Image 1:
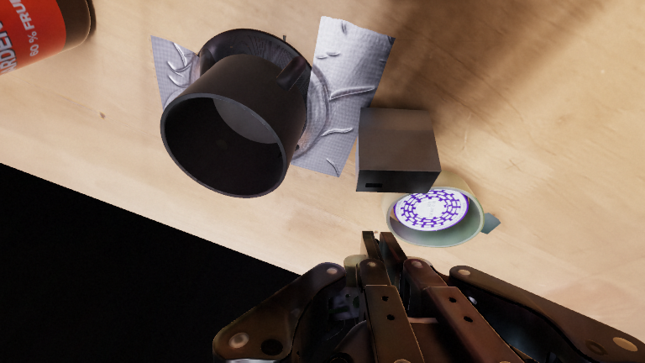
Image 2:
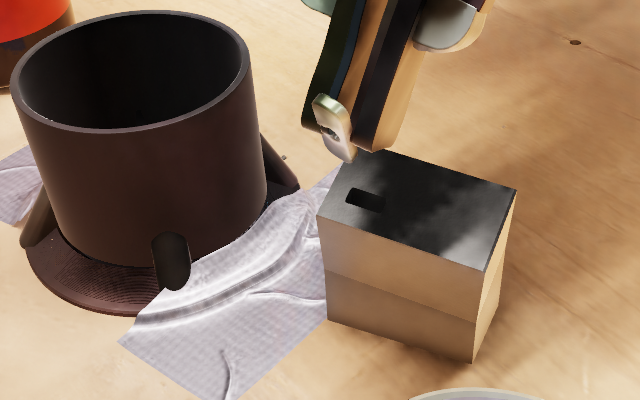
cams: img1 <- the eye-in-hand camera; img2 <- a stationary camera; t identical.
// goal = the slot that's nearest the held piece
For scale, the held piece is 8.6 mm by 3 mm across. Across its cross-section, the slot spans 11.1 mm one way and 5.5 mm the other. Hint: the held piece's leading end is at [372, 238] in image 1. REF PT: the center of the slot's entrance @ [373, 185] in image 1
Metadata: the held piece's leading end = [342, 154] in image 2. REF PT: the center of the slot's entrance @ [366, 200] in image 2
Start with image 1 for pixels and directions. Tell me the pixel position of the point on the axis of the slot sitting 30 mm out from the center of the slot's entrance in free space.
[376, 228]

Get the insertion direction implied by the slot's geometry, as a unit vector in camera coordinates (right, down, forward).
[0.05, -0.86, 0.51]

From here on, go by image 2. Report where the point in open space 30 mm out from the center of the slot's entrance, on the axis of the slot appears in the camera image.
[361, 136]

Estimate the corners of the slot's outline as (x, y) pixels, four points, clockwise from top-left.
[351, 186], [387, 198], [380, 214], [344, 202]

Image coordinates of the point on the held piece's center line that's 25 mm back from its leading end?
[329, 107]

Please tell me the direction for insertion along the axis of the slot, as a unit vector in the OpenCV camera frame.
[0.08, 0.54, 0.84]

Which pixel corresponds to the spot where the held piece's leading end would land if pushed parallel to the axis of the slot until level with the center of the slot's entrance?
[349, 225]

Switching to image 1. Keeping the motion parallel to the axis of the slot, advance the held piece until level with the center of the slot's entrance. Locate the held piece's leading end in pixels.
[370, 191]

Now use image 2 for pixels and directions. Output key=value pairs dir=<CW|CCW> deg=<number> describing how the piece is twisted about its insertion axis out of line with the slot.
dir=CW deg=14.3

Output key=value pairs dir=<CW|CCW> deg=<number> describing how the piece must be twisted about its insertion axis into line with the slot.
dir=CCW deg=14.3

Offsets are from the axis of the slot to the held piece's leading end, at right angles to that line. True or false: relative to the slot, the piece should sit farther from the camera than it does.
True

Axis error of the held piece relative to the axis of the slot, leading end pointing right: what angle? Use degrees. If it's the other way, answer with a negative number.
4.2

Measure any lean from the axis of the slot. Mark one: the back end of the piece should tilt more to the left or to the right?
right

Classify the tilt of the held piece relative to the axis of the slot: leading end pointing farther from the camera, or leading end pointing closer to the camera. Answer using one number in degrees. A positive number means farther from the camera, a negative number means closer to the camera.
11.0

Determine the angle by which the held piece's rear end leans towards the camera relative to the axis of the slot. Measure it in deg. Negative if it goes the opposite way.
11.0

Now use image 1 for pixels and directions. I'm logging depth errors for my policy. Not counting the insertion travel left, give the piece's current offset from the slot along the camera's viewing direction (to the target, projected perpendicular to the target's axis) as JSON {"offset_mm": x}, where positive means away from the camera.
{"offset_mm": 8.9}
